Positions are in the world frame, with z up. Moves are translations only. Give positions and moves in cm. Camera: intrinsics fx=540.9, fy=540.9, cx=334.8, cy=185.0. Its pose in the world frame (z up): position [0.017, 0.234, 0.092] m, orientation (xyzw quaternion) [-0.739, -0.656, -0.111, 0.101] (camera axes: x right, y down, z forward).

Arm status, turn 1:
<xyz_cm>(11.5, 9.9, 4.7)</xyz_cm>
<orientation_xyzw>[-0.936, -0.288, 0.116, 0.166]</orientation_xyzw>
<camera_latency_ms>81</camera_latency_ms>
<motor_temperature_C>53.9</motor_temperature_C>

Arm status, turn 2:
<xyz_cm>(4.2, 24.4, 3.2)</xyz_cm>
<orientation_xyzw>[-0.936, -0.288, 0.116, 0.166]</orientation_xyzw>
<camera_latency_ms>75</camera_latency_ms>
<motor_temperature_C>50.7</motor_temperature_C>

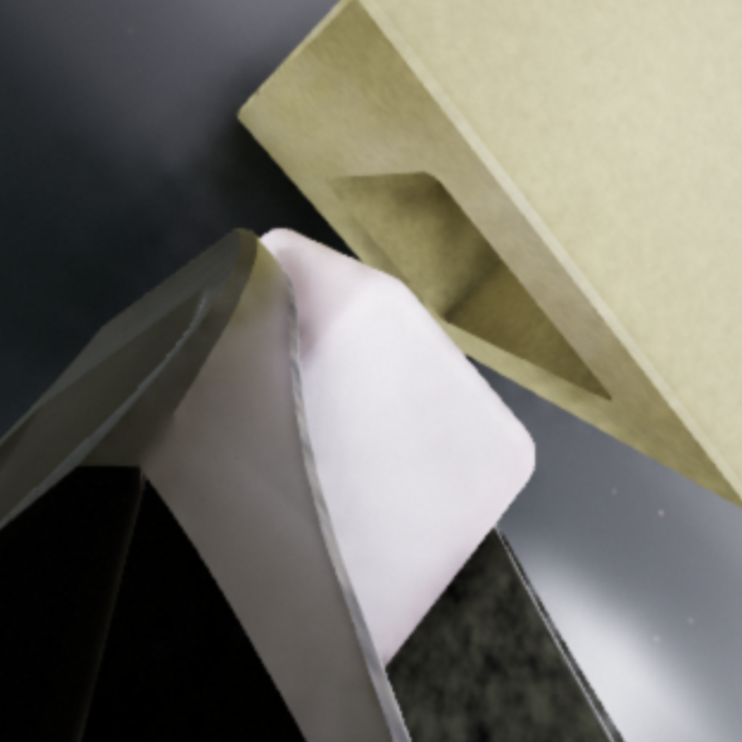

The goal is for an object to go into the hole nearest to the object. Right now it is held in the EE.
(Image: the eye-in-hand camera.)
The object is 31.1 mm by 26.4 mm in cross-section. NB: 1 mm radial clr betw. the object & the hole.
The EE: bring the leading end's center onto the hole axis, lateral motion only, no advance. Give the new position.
(4.2, 24.4, 3.2)

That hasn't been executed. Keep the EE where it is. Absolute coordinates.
(4.2, 24.4, 3.2)
